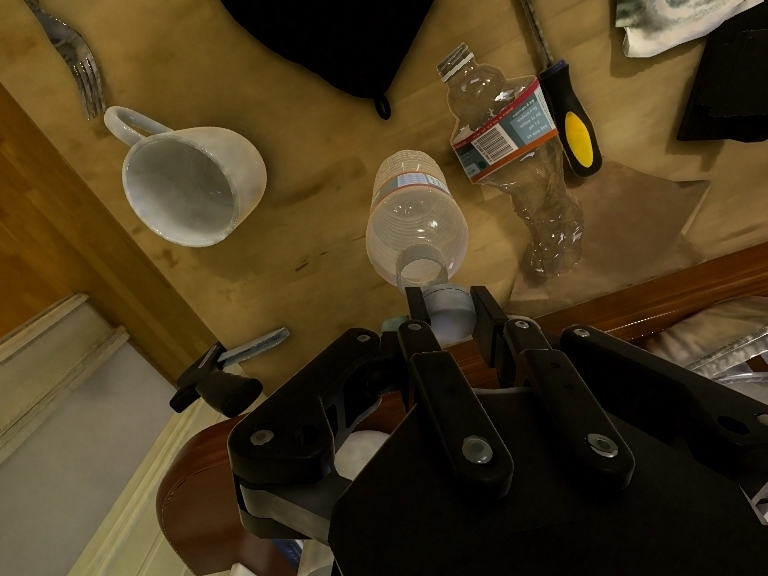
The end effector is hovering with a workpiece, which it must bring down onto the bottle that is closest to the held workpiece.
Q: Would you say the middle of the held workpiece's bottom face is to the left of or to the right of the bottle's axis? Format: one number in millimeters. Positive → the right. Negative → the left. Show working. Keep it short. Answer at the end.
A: Leading end at (443, 302), bottle at (422, 280)
Gap along the axis ≈ 13.1 mm
Pushed straight on, it lands at (440, 288)
Its miss has a component of 15.8 px to the right
Scale that way ≈ 2.01 px/mm
Offset = 15.8 / 2.01 = 7.9 mm
=> 7.9
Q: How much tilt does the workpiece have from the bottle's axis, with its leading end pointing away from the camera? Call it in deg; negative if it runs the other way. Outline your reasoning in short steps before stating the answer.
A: If it were straight, the workpiece would be seen about 33° from end-on
It's seen about 48° from end-on
Its tail end leans 48 - 33 = 15° further from the camera, so its leading end points nearer to the camera
=> -15
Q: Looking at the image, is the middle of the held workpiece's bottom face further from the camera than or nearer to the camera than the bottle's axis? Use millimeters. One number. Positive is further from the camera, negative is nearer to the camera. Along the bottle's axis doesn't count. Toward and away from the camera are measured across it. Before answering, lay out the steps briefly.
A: Leading end at (443, 302), bottle at (422, 280)
Gap along the axis ≈ 13.1 mm
Pushed straight on, it lands at (440, 288)
Its miss has a component of 12.0 px further from the camera
Scale that way ≈ 1.72 px/mm
Offset = 12.0 / 1.72 = 7.0 mm
=> 7.0
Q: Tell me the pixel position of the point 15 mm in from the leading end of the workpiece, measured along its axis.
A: (448, 327)
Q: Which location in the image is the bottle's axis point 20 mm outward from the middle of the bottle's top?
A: (425, 301)
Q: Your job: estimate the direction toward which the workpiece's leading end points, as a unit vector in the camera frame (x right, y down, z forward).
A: [-0.05, -0.70, 0.71]
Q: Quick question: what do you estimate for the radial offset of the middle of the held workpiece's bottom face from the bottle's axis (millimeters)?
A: 10.5 mm
